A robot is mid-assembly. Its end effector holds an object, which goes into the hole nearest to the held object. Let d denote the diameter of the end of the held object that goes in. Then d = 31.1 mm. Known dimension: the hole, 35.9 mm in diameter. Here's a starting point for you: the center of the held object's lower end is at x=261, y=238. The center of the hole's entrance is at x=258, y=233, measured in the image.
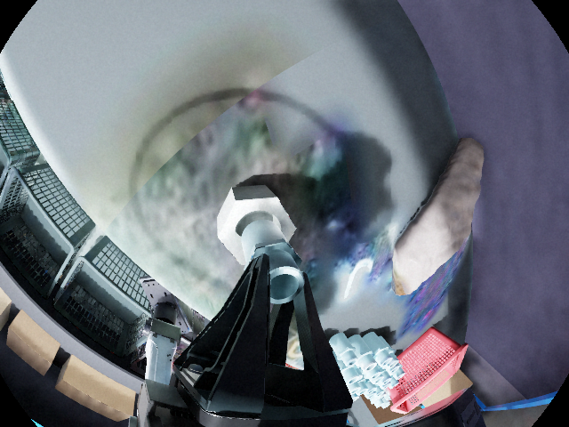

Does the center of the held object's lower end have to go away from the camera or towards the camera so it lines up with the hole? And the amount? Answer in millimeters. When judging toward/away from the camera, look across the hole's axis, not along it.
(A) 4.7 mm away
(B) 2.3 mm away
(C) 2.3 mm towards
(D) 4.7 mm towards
D
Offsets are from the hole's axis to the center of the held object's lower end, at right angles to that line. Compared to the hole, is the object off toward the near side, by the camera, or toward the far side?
Toward the far side, 4.7 mm.
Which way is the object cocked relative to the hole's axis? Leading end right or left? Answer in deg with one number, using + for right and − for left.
1
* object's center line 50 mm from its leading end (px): x=277, y=275
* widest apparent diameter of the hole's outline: 47 px
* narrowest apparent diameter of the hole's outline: 43 px
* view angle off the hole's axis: 26 deg
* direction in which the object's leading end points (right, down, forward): [-0.27, -0.33, 0.90]
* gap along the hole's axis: 1.1 mm
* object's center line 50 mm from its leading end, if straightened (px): x=278, y=275
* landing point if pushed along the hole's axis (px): x=261, y=237
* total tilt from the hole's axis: 1 deg
